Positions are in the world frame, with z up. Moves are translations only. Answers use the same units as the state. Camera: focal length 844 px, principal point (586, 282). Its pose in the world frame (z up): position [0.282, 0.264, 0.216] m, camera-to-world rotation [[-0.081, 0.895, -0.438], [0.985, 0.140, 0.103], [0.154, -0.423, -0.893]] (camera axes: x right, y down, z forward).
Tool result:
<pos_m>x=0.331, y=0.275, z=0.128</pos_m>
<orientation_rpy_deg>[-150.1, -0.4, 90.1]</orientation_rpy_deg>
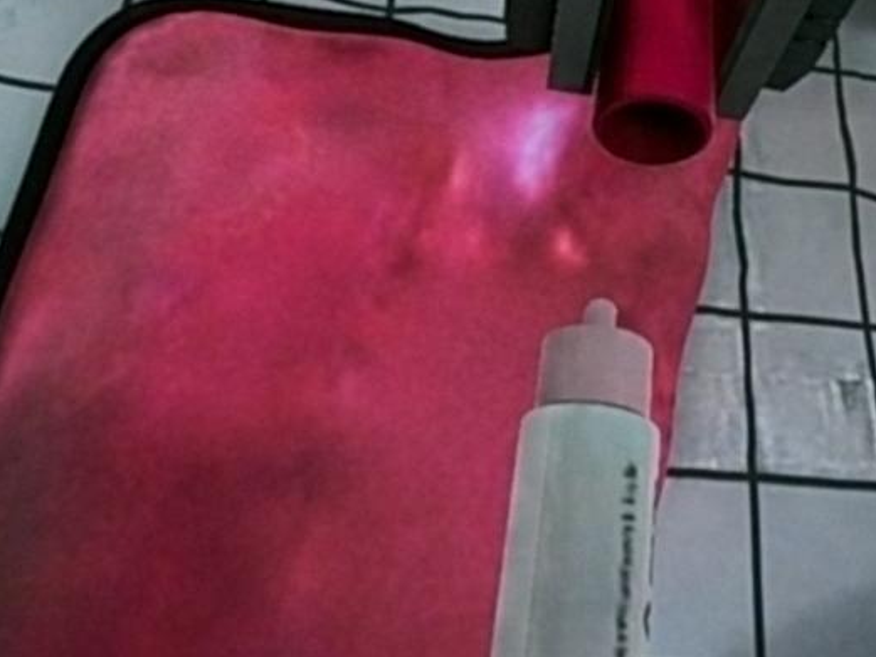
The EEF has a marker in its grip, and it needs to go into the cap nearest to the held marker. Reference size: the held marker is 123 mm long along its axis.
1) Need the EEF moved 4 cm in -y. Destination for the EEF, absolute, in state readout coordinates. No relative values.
x=0.331, y=0.235, z=0.128
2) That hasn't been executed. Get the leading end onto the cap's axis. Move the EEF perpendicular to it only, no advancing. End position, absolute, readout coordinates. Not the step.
x=0.331, y=0.280, z=0.127
